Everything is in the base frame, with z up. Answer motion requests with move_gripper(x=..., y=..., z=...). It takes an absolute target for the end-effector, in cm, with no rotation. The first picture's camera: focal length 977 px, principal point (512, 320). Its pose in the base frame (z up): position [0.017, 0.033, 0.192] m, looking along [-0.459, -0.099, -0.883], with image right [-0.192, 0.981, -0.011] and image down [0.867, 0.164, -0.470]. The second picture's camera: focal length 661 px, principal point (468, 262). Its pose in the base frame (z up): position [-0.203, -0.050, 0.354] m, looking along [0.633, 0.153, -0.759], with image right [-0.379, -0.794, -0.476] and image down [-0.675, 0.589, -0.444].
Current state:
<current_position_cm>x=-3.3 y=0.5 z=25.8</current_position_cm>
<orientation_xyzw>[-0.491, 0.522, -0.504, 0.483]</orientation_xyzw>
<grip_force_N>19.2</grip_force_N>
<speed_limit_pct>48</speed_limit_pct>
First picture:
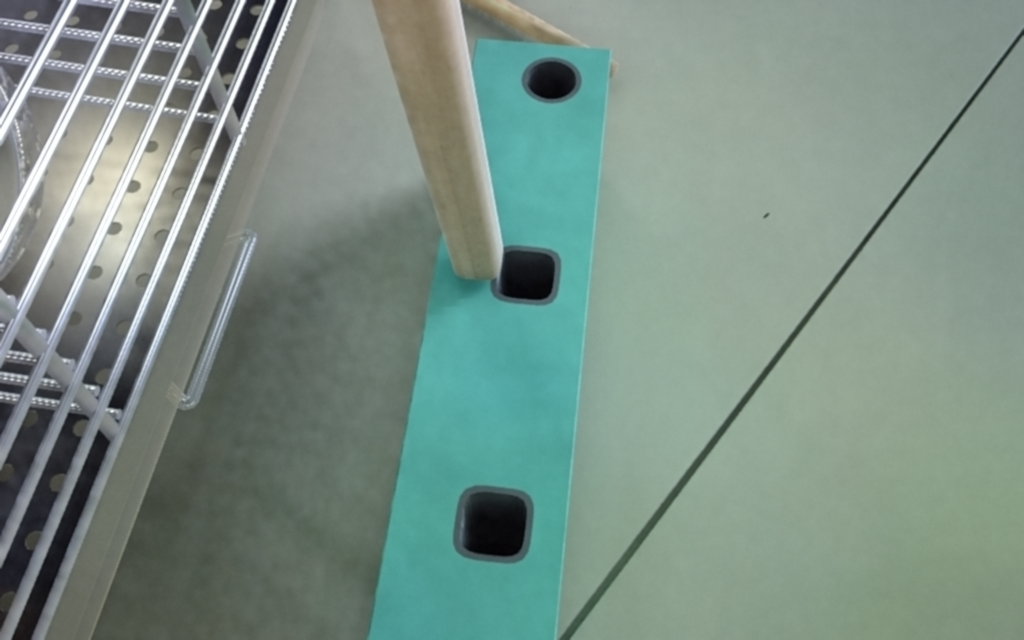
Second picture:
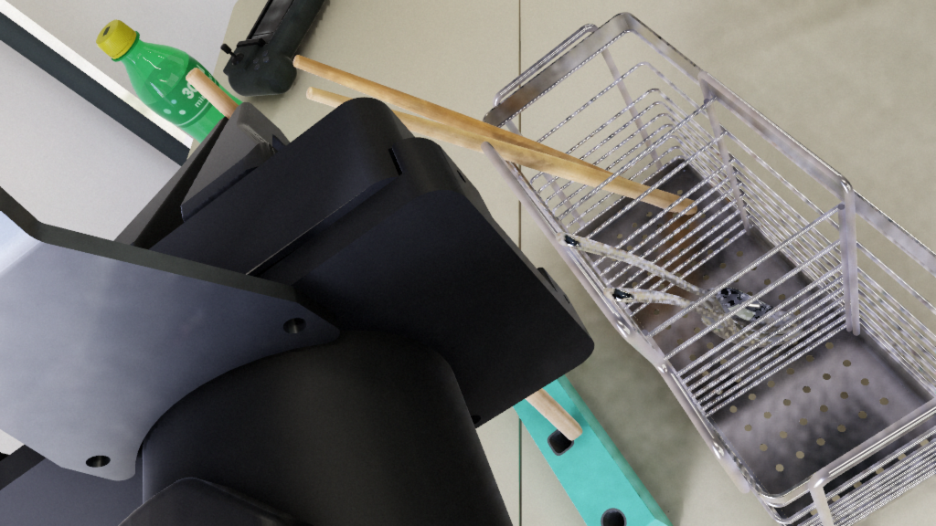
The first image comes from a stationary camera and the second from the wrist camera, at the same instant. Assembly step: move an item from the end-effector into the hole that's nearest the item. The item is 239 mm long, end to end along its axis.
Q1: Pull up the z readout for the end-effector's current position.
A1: 25.8 cm
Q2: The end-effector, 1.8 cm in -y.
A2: move_gripper(x=-3.3, y=-1.3, z=25.8)
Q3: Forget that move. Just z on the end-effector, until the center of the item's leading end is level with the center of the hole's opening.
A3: move_gripper(x=-3.3, y=0.5, z=25.6)
